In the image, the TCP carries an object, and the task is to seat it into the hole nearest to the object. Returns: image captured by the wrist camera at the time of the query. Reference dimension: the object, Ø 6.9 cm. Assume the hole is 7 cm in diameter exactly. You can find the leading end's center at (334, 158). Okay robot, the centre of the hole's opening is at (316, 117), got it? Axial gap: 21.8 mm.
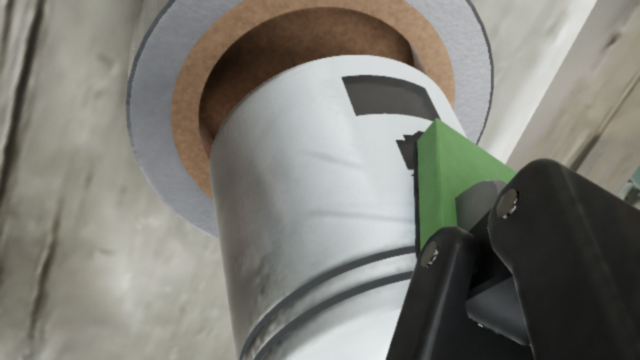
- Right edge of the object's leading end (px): (453, 120)
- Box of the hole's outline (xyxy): [198, 6, 429, 208]
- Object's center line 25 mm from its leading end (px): (356, 225)
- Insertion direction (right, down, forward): [-0.17, -0.59, 0.79]
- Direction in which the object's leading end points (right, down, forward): [-0.20, -0.70, 0.69]
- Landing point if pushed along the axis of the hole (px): (321, 117)

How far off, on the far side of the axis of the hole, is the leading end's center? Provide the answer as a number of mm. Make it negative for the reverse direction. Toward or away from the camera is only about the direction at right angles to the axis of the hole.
1

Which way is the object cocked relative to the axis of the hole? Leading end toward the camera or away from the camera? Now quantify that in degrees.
Toward, 9°
